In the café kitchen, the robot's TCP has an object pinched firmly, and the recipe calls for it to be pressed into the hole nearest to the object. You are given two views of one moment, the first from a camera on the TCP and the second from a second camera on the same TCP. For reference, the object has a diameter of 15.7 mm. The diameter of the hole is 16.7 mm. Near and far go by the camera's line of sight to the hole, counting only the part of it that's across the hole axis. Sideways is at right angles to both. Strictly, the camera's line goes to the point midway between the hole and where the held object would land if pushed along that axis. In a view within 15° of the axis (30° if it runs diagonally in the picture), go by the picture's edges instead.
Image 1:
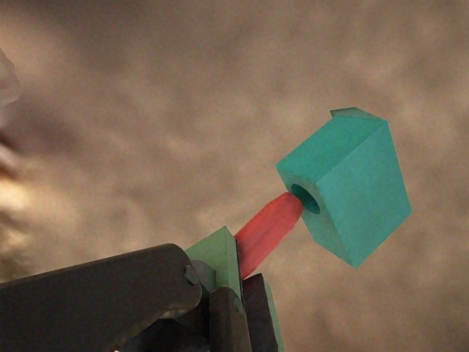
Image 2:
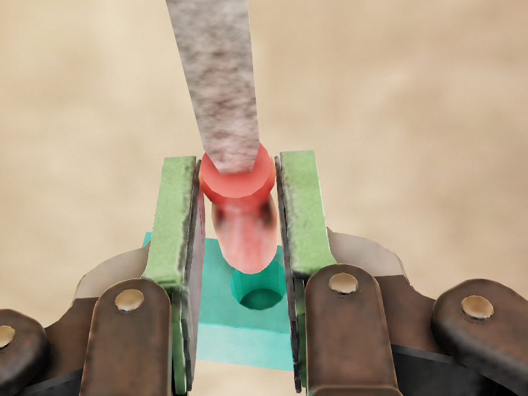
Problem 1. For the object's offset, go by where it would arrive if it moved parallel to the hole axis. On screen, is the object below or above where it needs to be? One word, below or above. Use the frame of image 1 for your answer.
above

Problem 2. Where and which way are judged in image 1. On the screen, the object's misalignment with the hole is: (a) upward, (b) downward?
(a) upward

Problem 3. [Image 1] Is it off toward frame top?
Yes

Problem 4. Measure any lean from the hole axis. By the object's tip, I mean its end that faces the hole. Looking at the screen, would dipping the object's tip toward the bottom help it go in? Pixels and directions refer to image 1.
Yes

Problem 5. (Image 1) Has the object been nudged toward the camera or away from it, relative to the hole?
Away from it

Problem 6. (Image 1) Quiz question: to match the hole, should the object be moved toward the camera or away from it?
Toward it

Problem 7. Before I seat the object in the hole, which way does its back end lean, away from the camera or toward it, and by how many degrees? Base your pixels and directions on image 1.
Toward the camera, by 8 degrees.

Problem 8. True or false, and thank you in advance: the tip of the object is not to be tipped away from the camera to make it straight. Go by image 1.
True
